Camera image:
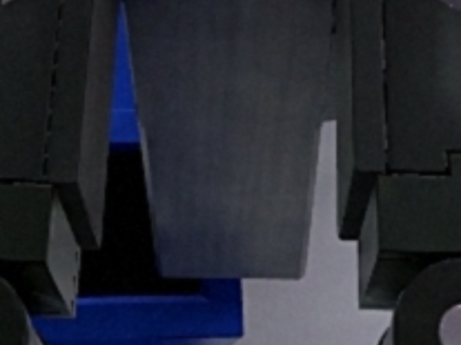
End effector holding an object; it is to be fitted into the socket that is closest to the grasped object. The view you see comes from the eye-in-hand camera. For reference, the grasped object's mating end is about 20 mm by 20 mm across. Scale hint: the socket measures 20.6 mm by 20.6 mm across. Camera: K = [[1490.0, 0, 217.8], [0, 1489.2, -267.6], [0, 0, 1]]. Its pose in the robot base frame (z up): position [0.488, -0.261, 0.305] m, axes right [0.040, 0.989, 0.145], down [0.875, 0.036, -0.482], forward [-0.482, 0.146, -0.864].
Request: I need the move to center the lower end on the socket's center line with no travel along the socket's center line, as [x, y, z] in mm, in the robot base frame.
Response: [-0.3, -13.5, 0.0]

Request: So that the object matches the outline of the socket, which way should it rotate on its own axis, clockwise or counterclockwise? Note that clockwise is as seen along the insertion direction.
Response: Counterclockwise

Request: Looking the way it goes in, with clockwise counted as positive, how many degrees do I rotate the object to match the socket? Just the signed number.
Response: -4

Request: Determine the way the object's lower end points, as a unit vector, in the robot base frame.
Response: [0.16, 0.15, -0.98]

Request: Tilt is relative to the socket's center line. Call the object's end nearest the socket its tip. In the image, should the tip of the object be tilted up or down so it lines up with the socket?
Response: up

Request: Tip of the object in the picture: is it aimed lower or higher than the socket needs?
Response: lower

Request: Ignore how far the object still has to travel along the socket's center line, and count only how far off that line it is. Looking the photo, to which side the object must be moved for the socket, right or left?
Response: Left

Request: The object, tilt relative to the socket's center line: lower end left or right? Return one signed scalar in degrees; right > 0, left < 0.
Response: 9

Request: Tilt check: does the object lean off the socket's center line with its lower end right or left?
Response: Right
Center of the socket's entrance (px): (129, 220)
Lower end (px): (232, 207)
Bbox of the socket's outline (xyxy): [53, 145, 205, 300]

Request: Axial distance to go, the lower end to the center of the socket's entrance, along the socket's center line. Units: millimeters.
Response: Can't tell exactly when looking along the axis: roughly 0 to 21 mm. A look from the side would help.
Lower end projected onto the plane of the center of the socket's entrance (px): (221, 221)
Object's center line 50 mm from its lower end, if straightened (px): (301, 113)
